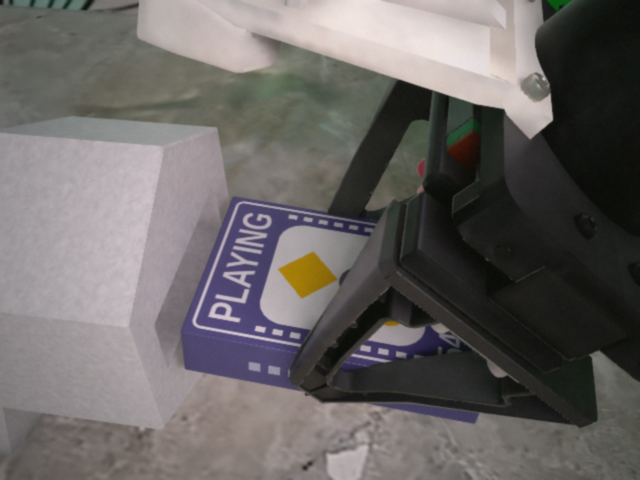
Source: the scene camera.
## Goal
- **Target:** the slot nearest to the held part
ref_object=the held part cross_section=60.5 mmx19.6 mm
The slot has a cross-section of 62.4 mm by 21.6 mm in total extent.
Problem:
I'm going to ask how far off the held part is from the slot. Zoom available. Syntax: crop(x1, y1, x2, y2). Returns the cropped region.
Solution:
crop(60, 120, 400, 460)
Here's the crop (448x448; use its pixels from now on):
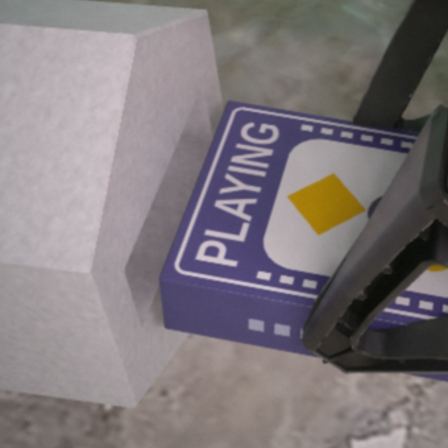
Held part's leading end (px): (197, 207)
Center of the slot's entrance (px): (174, 198)
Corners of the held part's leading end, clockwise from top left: (227, 98), (228, 150), (163, 329), (157, 278)
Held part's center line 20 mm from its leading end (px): (275, 221)
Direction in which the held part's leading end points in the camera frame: [-0.98, -0.17, 0.07]
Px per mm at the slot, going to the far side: 1.3
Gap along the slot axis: 5 mm
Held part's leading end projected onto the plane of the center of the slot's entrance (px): (178, 205)
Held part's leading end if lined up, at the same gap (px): (193, 200)
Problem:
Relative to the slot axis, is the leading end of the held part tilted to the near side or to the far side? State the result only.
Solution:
Near side
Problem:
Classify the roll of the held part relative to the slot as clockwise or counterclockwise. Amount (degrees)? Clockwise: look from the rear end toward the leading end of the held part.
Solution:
0.0°
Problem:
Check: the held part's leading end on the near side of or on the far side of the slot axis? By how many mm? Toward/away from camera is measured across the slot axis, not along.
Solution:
3 mm to the far side
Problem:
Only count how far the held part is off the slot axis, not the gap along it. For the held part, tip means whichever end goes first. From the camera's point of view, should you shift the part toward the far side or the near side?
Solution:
The near side
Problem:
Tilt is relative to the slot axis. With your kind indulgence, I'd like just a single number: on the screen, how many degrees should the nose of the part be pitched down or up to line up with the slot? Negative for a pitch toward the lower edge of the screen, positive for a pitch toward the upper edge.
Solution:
-3.9°
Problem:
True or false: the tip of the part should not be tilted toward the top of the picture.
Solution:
True
